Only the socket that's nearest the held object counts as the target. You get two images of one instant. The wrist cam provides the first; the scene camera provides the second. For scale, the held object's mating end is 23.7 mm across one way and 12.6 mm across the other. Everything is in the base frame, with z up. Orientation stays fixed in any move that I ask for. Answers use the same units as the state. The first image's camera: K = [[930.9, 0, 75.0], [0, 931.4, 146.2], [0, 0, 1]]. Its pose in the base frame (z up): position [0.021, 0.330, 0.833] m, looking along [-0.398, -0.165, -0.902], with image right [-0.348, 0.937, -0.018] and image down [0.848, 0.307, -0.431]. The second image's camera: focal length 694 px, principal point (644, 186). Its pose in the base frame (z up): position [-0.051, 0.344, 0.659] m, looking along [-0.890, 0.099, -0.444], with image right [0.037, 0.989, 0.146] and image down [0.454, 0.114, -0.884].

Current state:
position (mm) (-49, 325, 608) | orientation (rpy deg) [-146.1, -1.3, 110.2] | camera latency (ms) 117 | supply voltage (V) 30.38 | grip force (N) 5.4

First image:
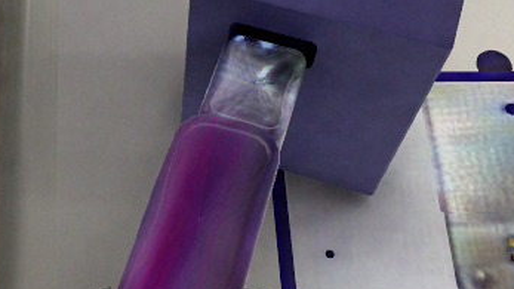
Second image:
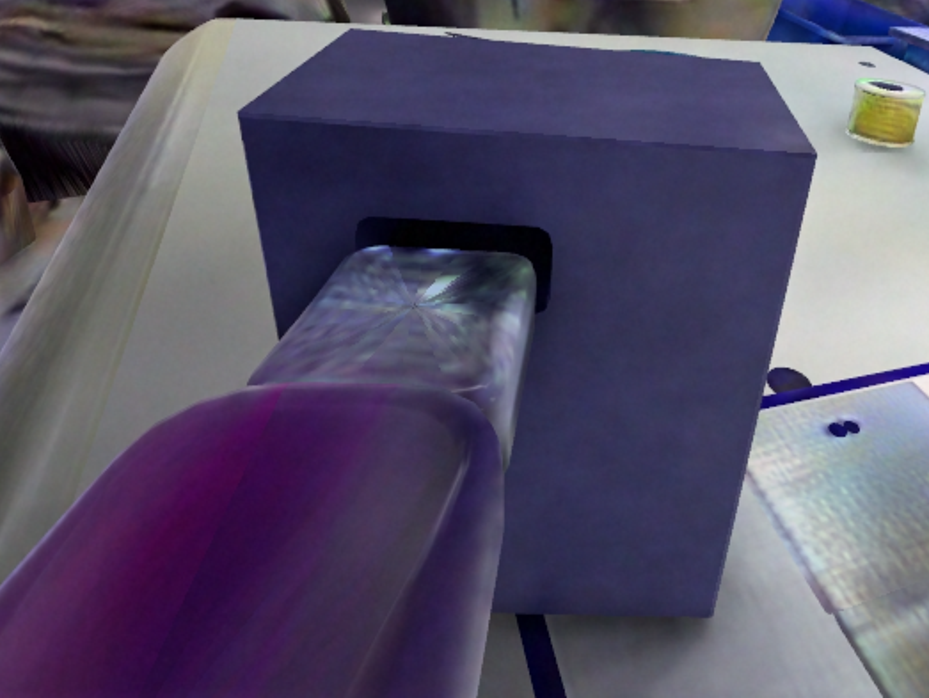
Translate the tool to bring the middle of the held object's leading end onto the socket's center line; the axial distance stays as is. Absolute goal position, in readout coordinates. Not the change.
(-49, 326, 610)
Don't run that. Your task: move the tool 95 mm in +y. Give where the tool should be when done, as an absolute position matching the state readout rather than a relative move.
(-49, 420, 608)
